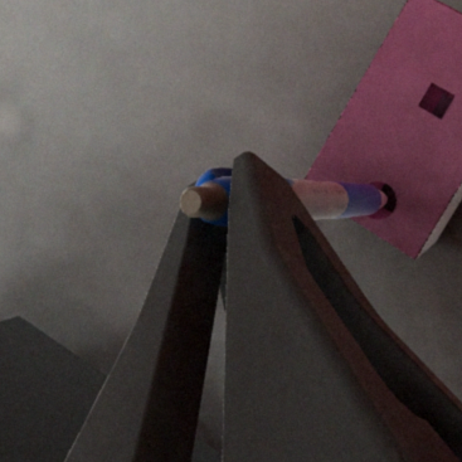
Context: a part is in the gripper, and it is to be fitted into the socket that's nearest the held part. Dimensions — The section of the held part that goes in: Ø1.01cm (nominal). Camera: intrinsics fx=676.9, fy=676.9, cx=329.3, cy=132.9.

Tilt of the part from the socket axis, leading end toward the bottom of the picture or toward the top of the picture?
Down

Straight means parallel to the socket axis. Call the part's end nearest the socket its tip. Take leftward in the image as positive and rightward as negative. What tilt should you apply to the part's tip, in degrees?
2°

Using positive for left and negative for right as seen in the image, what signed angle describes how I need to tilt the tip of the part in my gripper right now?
2°

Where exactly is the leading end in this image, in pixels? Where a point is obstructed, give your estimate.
[381, 199]

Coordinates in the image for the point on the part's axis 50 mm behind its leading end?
[341, 199]

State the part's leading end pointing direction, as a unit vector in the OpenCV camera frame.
[0.30, 0.09, 0.95]

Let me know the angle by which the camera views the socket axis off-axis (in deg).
12°

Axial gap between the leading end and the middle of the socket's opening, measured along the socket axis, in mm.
Hard to tell when looking along the axis: roughly 0 to 7 mm. A look from the side would help.

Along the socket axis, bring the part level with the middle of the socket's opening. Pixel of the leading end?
[383, 198]

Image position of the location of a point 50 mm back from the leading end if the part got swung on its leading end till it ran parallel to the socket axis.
[347, 207]
